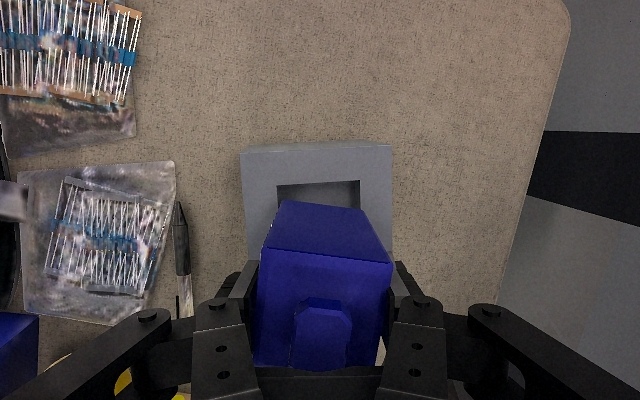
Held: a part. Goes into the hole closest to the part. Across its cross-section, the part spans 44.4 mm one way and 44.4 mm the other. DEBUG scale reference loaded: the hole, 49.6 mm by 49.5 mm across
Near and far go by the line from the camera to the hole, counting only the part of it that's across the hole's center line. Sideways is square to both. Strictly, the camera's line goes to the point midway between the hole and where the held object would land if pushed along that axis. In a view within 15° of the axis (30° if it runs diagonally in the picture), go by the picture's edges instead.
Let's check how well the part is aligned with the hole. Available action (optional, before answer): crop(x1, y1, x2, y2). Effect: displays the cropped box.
crop(210, 130, 450, 370)
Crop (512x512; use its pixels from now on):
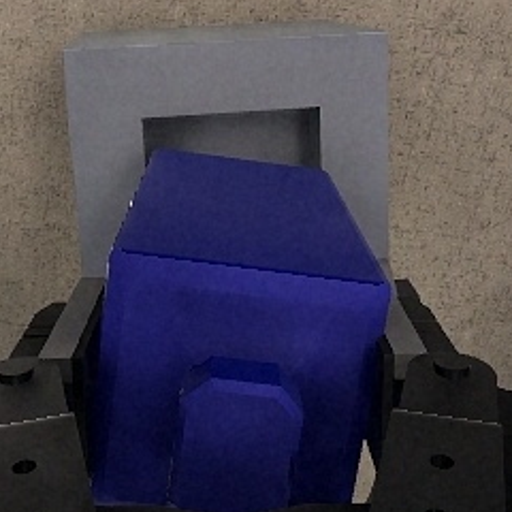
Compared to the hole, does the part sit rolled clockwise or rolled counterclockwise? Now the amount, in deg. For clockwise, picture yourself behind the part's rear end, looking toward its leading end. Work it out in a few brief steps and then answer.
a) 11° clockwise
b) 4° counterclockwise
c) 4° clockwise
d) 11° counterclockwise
Across its leading end, its midline runs from (143, 231) to (315, 253)
Matched to the hole, that would run from (142, 246) to (316, 237)
So it's rolled about 11° clockwise
Final answer: a
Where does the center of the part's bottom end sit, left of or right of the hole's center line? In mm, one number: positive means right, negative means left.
-5.9
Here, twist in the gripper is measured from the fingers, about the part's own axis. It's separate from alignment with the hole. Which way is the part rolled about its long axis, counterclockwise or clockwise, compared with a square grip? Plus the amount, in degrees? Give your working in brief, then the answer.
Across its leading end, its midline runs from (143, 231) to (315, 253)
Square in the fingers, that would run from (142, 243) to (316, 240)
So it's rolled about 9° clockwise
Final answer: clockwise, 9°
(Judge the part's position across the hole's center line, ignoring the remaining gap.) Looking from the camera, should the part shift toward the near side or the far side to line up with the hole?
Near side
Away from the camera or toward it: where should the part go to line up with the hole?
Toward it
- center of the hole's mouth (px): (235, 198)
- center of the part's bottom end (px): (229, 242)
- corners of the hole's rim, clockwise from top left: (140, 117), (320, 105), (324, 274), (153, 290)
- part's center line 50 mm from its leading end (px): (231, 324)
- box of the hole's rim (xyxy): [140, 105, 324, 290]
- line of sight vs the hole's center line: 17°
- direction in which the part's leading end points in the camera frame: [-0.01, -0.20, 0.98]
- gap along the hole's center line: 20.7 mm
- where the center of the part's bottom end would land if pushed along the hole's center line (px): (221, 218)
